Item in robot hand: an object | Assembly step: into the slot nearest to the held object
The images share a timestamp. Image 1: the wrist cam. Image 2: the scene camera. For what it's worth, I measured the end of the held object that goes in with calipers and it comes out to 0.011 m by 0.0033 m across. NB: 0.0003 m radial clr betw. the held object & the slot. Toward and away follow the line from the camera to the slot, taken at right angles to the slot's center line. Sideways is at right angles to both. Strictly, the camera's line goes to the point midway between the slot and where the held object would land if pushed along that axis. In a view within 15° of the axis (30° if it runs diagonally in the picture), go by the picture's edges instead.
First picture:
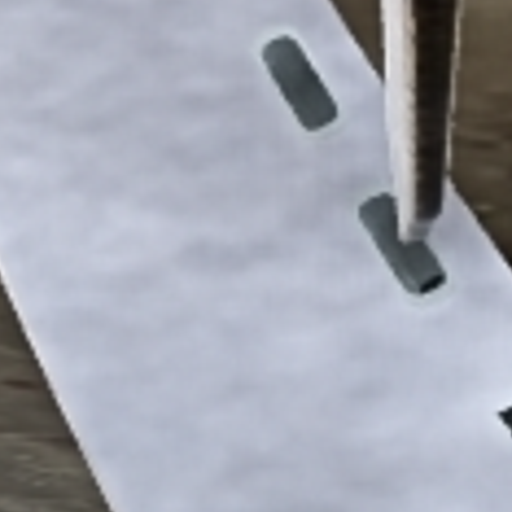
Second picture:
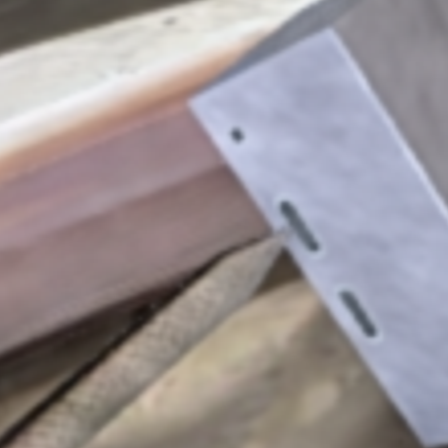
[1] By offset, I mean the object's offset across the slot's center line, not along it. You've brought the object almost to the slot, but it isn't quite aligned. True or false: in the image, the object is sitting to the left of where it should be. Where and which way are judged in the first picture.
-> False
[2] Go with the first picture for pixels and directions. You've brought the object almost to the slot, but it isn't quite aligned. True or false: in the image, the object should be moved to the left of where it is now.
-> True
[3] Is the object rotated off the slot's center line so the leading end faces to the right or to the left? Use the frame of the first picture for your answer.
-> Left
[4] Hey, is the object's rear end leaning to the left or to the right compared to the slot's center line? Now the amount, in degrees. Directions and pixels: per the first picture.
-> 15° right
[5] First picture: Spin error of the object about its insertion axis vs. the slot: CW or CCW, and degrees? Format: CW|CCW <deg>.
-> CW 15
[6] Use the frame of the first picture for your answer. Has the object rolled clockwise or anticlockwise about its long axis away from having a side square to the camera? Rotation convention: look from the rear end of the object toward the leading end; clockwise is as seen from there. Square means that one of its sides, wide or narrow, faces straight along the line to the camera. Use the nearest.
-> Anticlockwise
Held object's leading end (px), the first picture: (414, 236)
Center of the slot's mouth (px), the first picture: (401, 244)
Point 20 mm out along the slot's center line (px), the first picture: (342, 164)
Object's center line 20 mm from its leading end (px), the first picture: (418, 131)
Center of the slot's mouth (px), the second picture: (299, 227)
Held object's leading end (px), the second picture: (287, 230)
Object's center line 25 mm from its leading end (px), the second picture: (190, 313)
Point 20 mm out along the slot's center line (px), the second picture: (238, 291)
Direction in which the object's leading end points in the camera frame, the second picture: [0.68, -0.61, 0.42]
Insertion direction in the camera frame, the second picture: [0.50, -0.60, 0.63]
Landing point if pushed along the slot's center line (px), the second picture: (292, 225)
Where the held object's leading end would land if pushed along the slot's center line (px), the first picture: (418, 242)
